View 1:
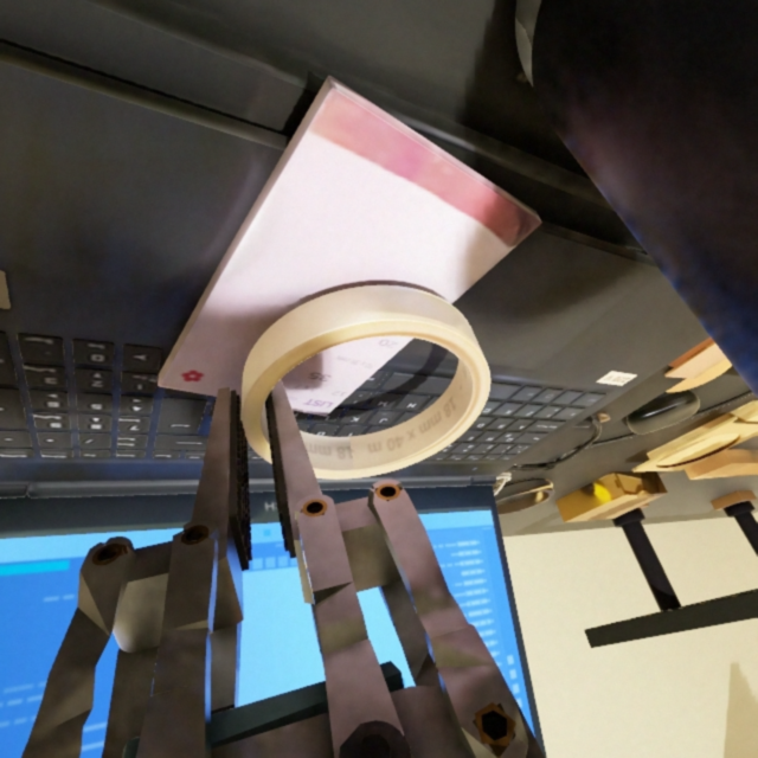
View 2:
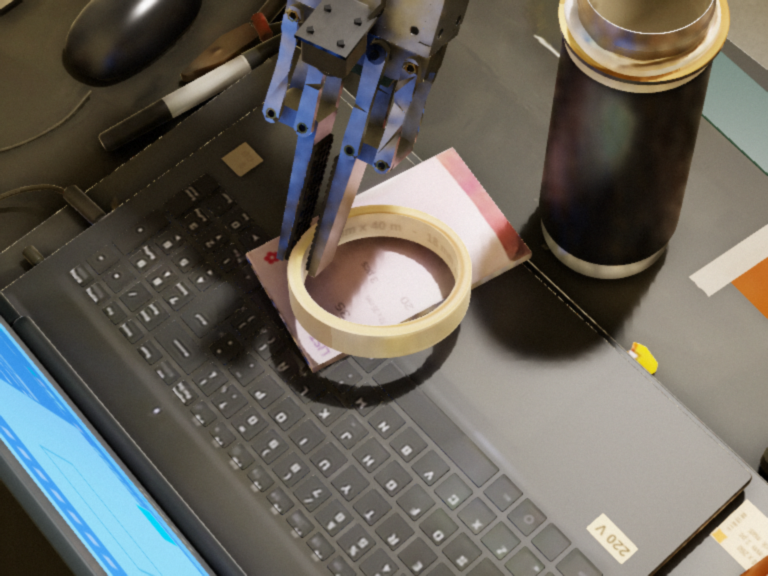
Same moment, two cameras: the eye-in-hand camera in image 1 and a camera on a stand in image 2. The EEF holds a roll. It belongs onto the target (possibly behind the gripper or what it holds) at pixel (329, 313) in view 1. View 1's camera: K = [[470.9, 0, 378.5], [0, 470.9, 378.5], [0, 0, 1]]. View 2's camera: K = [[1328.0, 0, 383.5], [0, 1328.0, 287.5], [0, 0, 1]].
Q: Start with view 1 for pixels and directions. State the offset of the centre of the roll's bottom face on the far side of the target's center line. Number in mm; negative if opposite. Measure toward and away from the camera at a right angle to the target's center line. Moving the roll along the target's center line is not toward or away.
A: +29.7
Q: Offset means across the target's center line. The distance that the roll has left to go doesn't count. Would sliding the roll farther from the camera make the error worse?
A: Yes
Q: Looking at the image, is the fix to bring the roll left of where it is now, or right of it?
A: The fix is to bring it left.
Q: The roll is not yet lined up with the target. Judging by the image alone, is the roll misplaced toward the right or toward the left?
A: Toward the right
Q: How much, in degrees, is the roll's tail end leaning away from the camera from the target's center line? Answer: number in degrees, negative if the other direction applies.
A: -11
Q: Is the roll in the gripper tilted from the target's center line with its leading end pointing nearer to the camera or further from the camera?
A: Further
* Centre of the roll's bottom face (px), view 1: [361, 378]
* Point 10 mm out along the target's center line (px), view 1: [332, 334]
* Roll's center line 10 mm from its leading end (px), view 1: [365, 396]
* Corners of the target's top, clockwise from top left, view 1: [333, 80], [544, 222], [327, 416], [152, 387]
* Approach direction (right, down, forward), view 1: [-0.19, -0.83, 0.52]
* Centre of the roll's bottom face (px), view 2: [379, 290]
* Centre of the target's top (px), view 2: [386, 252]
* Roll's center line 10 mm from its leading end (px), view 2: [379, 278]
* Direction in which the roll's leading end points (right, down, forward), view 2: [0.01, 0.63, 0.78]
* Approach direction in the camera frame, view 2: [0.05, 0.48, 0.88]
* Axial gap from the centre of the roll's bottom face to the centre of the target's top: 12.7 mm
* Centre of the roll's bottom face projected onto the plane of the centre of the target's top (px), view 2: [381, 301]
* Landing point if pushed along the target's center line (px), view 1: [356, 354]
